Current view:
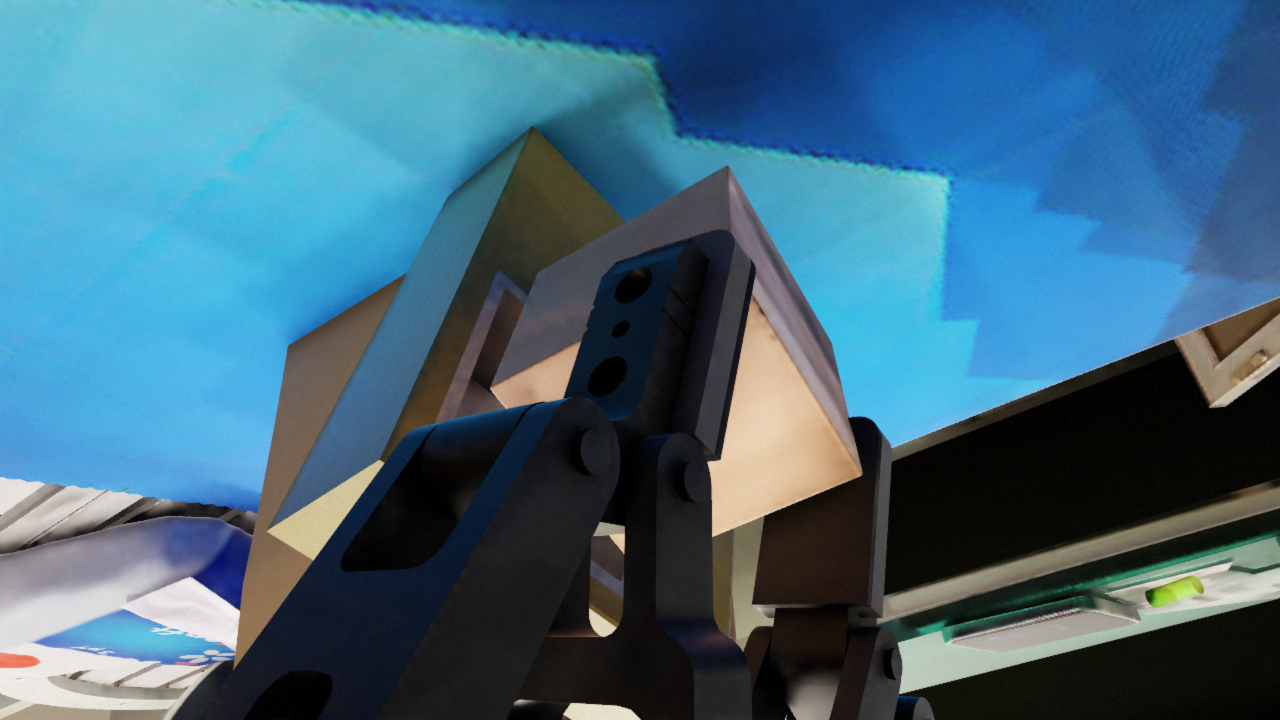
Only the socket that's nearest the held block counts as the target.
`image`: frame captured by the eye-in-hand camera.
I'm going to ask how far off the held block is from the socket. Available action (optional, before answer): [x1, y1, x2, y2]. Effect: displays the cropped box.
[230, 80, 870, 720]
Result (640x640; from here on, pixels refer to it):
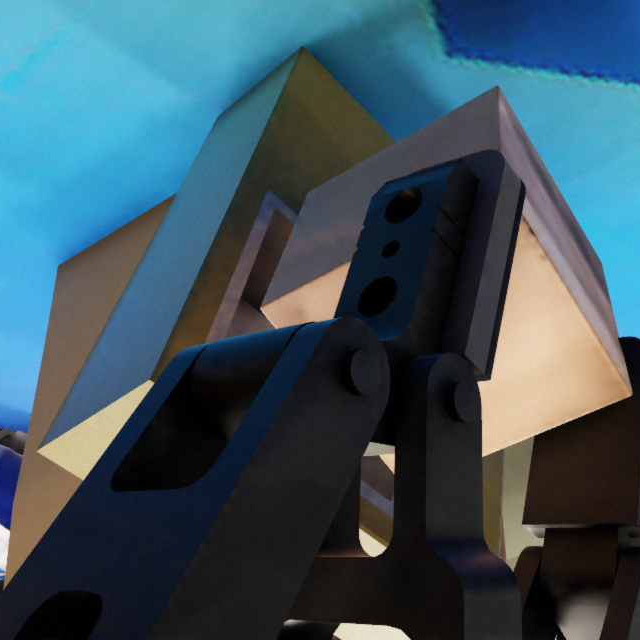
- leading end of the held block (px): [353, 331]
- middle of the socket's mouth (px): [331, 349]
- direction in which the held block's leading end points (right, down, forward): [-0.84, 0.42, 0.33]
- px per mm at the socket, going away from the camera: 2.7
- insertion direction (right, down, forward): [-0.75, 0.43, 0.51]
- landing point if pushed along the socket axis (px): [311, 355]
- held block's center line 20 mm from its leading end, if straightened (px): [424, 291]
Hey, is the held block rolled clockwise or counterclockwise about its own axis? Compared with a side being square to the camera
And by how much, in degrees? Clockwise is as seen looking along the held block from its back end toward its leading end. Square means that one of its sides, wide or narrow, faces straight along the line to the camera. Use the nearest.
counterclockwise, 26 deg
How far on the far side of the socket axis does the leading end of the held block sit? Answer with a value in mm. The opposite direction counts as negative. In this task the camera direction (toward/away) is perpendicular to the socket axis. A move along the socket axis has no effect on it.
-7.1
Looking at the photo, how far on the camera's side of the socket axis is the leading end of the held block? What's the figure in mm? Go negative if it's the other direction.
7.1
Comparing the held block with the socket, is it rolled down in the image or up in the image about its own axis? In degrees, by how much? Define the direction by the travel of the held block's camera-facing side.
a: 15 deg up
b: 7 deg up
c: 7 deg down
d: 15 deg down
b
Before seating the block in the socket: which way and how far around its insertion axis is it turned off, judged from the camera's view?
clockwise 7°
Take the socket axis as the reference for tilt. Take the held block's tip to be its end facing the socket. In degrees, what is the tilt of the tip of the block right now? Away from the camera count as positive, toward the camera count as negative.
-12°
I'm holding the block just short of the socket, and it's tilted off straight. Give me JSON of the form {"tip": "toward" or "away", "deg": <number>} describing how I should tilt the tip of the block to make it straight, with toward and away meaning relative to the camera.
{"tip": "away", "deg": 12}
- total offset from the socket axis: 7.2 mm
